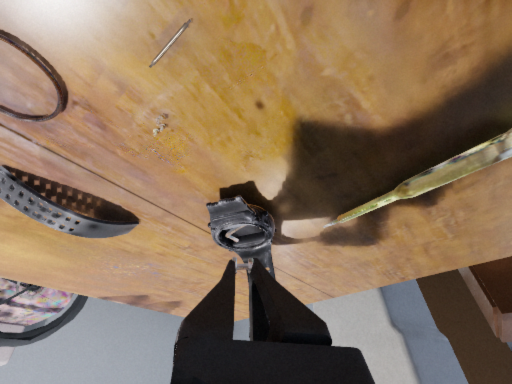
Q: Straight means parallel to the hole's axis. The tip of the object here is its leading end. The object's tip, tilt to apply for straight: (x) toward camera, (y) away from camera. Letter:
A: x
